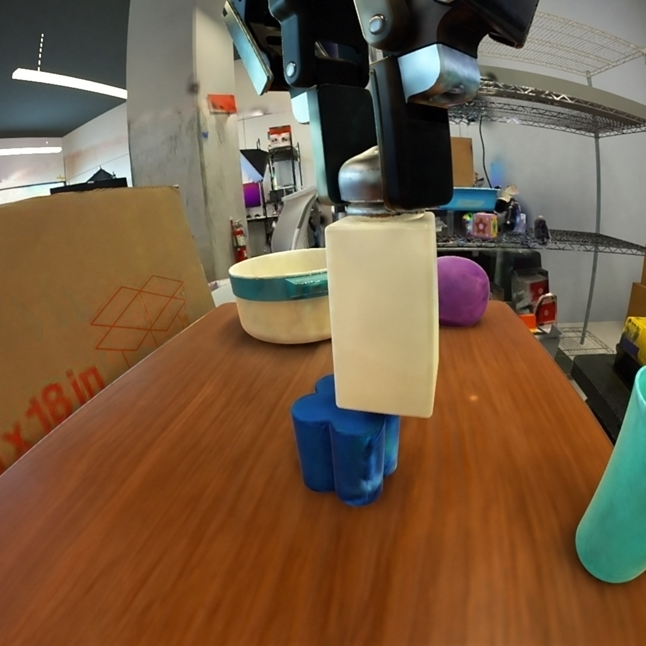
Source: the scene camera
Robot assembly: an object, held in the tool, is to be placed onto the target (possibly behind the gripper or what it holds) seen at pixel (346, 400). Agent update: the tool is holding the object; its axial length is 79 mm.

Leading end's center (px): (392, 383)
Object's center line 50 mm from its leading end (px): (388, 245)
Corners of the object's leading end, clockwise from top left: (361, 355), (438, 361), (431, 420), (335, 408)
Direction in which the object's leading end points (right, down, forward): [0.11, 0.90, 0.43]
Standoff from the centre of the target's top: 8.8 mm
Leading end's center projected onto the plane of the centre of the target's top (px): (391, 403)
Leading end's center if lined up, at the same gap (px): (345, 380)
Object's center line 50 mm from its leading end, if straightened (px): (390, 242)
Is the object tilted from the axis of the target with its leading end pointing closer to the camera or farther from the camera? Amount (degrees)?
Farther, 4.1 degrees
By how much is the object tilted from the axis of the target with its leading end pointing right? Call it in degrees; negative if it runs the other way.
1.1
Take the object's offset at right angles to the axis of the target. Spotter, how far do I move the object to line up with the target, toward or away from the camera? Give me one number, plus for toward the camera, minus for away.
-3.0 mm
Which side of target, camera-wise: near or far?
Near.
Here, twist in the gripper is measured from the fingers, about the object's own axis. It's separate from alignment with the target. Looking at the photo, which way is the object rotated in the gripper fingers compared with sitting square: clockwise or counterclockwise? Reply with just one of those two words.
counterclockwise
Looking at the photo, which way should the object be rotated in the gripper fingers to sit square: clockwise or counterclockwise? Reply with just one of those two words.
clockwise
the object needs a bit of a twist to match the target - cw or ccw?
cw
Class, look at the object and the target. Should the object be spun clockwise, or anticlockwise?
clockwise
